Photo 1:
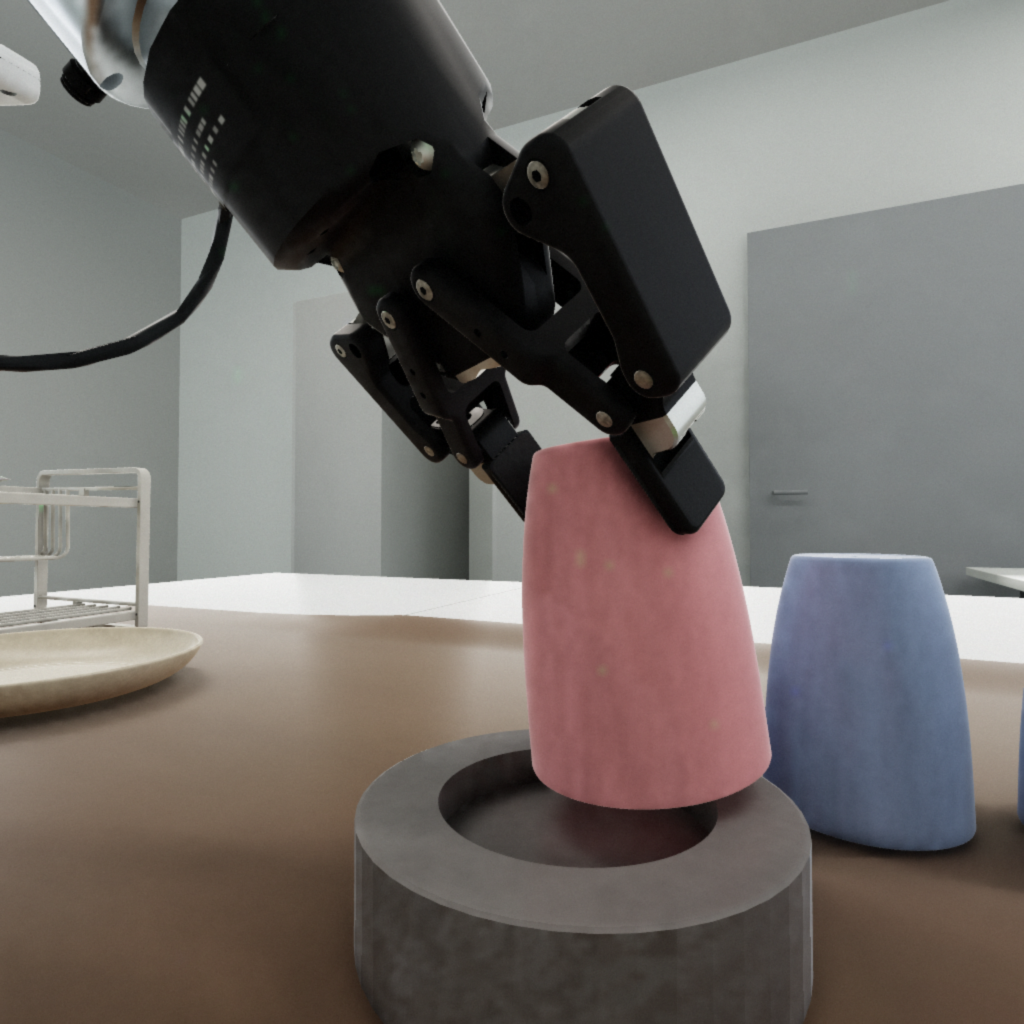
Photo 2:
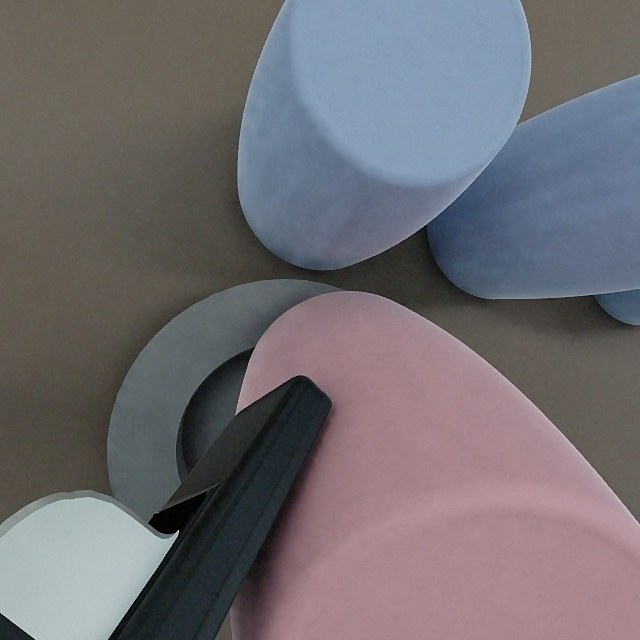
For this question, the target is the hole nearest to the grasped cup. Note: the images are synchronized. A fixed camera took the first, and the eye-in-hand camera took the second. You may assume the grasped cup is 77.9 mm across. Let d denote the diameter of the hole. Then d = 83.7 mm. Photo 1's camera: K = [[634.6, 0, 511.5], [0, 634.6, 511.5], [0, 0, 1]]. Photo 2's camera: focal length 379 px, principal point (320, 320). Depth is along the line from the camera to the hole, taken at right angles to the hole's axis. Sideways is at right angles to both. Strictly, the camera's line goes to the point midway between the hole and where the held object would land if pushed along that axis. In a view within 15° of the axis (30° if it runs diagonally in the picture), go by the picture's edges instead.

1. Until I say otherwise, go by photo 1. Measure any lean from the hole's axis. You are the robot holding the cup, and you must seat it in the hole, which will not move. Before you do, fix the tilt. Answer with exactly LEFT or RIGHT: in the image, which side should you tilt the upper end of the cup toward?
RIGHT
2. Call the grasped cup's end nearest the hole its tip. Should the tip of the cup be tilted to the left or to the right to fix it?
The tip should be tilted to the left.
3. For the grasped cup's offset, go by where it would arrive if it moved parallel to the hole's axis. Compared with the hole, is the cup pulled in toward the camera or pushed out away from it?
Pushed out
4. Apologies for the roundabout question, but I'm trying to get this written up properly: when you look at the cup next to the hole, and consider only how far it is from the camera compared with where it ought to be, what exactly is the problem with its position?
It's too far from the camera
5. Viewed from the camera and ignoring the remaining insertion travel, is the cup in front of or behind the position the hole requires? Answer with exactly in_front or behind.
behind
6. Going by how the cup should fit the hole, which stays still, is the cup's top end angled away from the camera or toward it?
The top end is angled 4 degrees toward the camera.
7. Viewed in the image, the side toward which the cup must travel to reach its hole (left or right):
Left
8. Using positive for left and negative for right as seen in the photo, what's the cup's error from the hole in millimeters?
-23.0 mm
